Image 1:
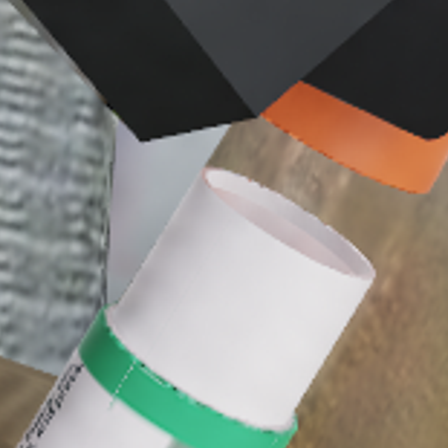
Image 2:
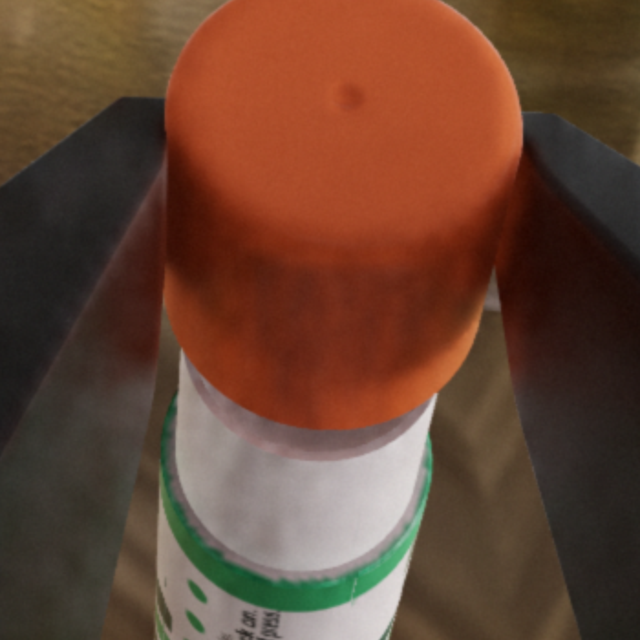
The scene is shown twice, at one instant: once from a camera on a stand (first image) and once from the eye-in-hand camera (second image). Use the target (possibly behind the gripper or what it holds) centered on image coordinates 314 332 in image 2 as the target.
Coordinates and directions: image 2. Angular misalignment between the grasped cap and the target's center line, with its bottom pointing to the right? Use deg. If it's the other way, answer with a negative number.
1
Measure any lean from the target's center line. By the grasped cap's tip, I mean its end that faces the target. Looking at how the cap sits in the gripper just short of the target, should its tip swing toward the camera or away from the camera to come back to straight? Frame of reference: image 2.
Its tip should swing 2° toward the camera.
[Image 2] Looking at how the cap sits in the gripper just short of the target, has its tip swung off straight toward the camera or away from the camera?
Its tip has swung 2° away from the camera.
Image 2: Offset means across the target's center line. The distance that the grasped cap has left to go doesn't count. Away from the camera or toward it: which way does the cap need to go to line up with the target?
away
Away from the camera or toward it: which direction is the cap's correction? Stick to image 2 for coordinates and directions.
Away from the camera.
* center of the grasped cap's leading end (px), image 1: (326, 135)
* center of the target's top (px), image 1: (288, 222)
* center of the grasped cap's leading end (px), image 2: (322, 276)
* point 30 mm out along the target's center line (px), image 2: (348, 104)
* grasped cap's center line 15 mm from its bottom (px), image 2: (337, 164)
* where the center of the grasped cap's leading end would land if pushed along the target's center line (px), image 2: (311, 349)
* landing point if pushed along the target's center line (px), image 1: (277, 216)
